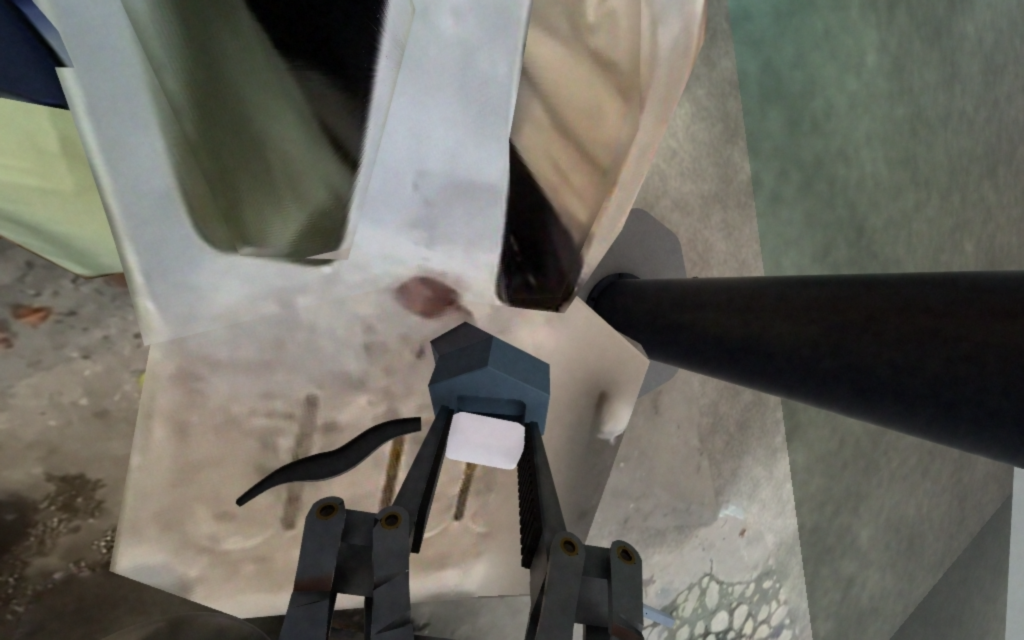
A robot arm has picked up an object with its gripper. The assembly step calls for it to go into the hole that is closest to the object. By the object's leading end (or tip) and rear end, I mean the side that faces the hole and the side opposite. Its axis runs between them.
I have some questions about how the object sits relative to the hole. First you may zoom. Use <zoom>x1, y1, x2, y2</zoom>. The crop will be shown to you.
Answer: <zoom>440, 360, 590, 510</zoom>
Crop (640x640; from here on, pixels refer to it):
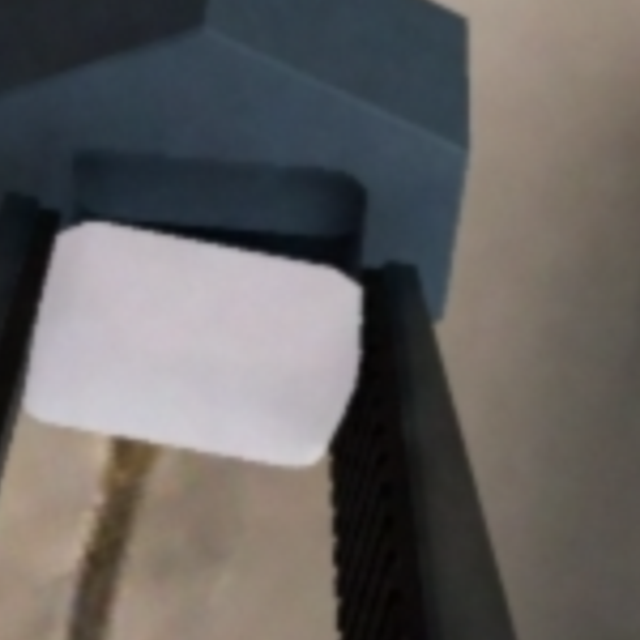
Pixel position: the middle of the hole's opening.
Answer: [209, 224]
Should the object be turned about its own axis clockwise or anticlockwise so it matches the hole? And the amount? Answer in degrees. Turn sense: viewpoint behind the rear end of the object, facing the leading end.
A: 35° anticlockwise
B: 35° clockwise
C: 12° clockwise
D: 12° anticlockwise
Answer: D
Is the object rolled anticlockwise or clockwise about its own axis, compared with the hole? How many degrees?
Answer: clockwise, 12°
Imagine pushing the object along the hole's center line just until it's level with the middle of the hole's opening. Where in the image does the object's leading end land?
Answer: [213, 212]
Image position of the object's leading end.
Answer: [201, 288]
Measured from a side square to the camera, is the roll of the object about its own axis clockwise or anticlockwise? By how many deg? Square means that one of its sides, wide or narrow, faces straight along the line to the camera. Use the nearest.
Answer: clockwise, 6°
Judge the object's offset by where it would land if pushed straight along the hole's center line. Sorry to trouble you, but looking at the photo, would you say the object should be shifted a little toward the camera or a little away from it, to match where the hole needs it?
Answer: away
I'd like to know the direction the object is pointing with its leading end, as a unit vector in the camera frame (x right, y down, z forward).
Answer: [0.06, -0.62, 0.78]
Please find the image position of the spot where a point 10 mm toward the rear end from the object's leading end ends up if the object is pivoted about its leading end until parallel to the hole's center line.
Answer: [189, 359]
